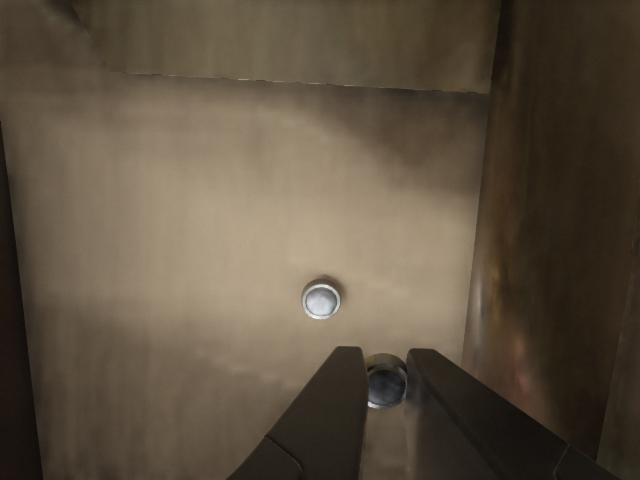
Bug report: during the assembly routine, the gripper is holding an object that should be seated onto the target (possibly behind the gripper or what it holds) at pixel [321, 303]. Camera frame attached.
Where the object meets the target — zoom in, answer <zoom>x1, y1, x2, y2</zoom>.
<zoom>190, 200, 460, 470</zoom>
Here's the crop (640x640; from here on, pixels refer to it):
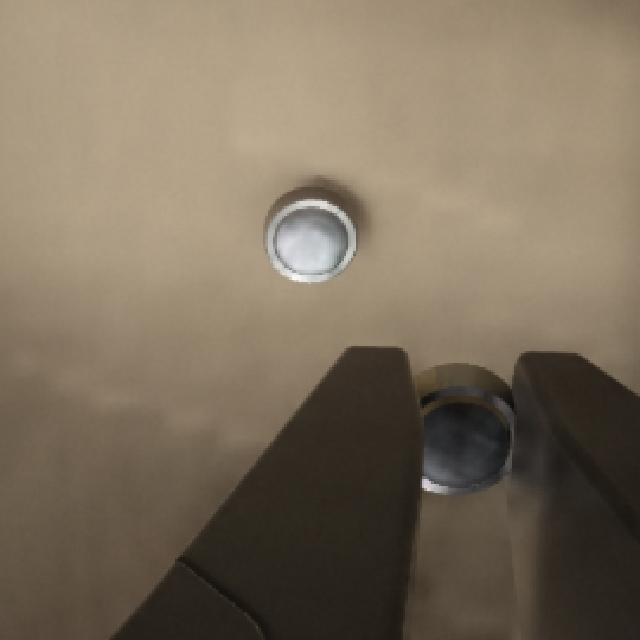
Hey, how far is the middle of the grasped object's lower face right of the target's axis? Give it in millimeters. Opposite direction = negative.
9
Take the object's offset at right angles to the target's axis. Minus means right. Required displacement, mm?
9 mm
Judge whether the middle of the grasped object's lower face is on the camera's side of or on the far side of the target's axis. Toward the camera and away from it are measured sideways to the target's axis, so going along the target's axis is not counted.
camera's side
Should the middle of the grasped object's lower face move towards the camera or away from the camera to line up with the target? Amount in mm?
4 mm away
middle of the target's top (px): (311, 244)
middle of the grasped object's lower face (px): (454, 418)
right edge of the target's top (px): (358, 239)
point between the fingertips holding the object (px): (438, 421)
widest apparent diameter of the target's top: 94 px
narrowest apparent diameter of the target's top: 86 px
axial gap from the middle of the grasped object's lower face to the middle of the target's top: 40 mm
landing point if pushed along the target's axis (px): (409, 191)
